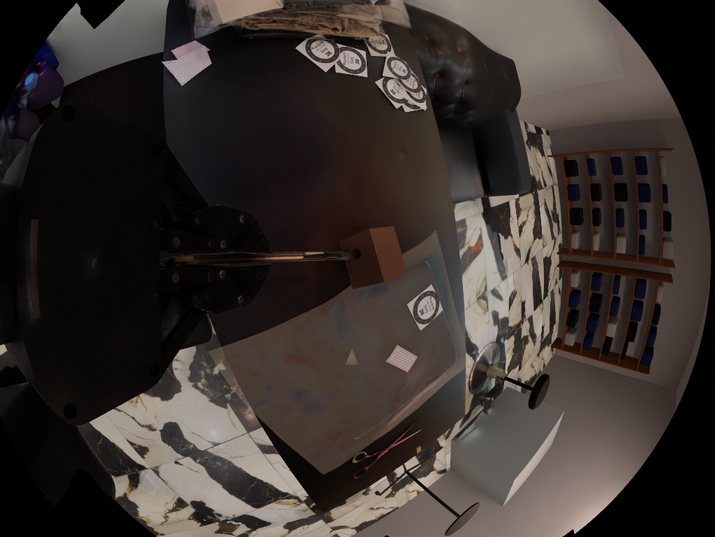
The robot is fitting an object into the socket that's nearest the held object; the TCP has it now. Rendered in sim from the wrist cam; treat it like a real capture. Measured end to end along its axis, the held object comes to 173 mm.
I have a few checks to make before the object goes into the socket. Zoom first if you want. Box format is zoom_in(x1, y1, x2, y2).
zoom_in(300, 210, 400, 310)
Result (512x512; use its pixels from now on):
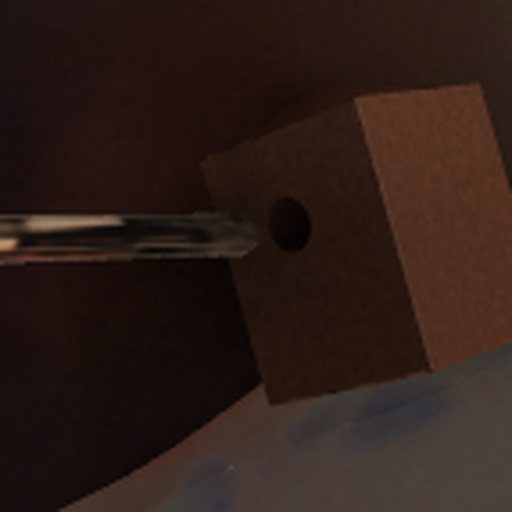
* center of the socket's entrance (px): [289, 224]
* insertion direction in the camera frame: [0.65, -0.18, 0.74]
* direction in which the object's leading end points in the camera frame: [0.76, -0.05, 0.65]
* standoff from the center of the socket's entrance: 8.4 mm
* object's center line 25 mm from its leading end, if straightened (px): [155, 255]
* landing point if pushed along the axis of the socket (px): [279, 227]

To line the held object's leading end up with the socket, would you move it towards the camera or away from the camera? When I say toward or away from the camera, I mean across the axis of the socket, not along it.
towards

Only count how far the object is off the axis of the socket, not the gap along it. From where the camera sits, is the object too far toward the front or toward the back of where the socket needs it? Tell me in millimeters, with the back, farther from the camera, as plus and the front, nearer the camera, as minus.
+2.6 mm

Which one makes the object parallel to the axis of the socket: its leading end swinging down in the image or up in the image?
up

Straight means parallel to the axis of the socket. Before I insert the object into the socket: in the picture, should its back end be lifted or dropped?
Dropped

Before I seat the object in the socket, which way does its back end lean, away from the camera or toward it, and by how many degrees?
Away from the camera, by 7 degrees.

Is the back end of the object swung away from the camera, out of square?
Yes
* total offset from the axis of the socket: 2.6 mm
